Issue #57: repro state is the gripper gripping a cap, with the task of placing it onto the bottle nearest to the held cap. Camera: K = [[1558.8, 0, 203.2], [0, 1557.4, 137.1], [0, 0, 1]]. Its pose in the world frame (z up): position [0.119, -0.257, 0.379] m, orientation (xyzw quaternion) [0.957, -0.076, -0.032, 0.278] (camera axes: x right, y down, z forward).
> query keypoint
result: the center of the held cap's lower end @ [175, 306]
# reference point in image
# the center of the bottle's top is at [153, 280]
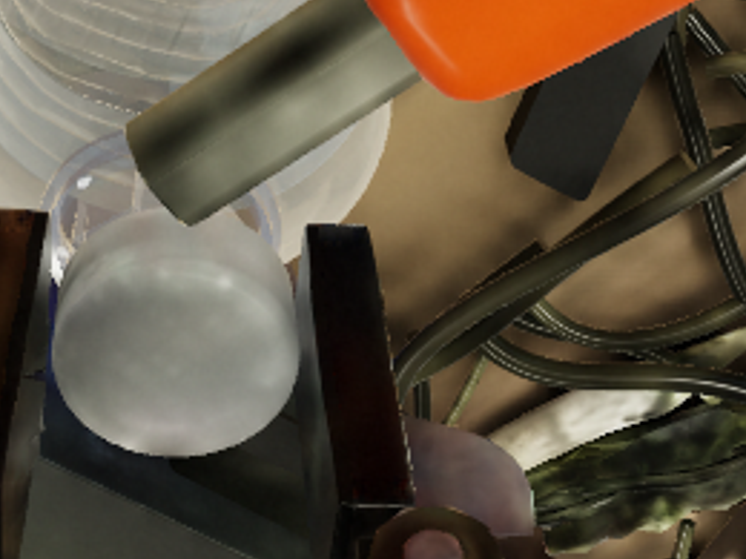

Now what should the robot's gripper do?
Shift the cap 0.27 cm left and 0.30 cm farther from the camera. Then guide it straight on.
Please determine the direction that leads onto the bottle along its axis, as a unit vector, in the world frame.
[0.00, 0.00, -1.00]
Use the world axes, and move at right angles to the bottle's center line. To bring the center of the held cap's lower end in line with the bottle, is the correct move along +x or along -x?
-x
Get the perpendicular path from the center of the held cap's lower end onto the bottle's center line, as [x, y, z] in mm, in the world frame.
[-3.3, -2.3, 0.0]
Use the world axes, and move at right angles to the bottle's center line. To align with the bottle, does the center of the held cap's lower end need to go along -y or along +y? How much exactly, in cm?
-y, 0.23 cm
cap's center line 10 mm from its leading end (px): [174, 365]
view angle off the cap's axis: 39 degrees
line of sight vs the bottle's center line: 38 degrees
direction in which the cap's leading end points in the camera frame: [0.00, -0.53, 0.85]
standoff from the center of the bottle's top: 0.81 cm
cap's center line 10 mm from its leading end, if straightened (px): [172, 365]
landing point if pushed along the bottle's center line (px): [178, 261]
